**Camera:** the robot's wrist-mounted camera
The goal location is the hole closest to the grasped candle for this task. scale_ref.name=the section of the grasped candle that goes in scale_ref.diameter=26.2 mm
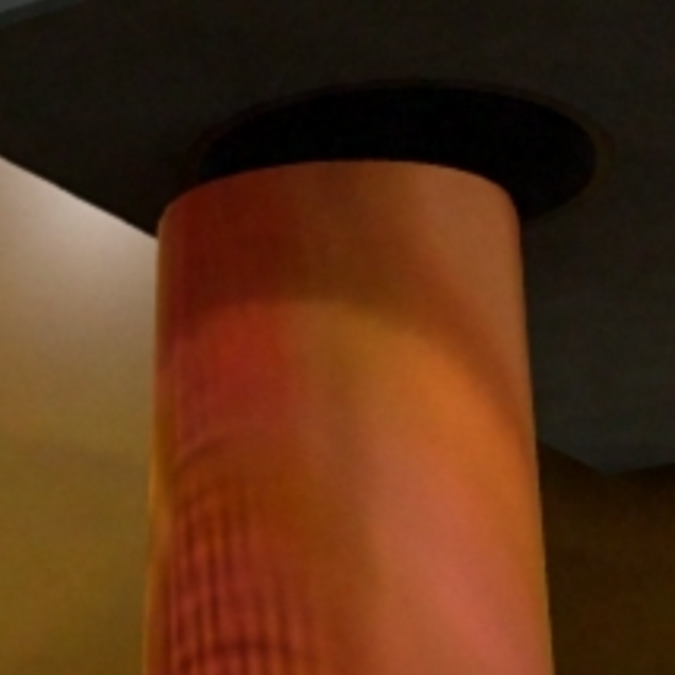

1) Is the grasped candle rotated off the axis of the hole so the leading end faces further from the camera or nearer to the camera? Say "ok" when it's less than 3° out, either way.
nearer

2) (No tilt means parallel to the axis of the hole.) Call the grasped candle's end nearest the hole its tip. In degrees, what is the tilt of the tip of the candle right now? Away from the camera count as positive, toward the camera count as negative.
-5°

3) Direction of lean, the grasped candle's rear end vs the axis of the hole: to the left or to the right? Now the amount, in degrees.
right, 1°

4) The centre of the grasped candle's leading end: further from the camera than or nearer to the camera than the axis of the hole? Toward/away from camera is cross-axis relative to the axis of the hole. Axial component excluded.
further

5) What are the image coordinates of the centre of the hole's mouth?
[398, 174]

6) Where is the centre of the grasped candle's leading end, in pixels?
[337, 216]

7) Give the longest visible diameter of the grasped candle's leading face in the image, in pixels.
359 px

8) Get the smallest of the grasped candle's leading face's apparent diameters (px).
105 px

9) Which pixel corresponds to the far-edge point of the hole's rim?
[397, 246]

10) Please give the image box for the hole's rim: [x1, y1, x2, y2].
[198, 87, 598, 246]

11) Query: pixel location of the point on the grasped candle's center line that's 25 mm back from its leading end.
[350, 597]

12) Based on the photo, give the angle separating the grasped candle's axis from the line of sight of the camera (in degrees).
74°

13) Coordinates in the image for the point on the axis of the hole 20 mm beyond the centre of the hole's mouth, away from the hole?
[411, 465]

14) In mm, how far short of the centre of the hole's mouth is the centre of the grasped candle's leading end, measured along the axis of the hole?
1.9 mm

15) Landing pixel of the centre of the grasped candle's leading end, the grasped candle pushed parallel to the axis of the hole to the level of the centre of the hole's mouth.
[337, 191]

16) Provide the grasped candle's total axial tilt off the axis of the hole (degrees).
5°
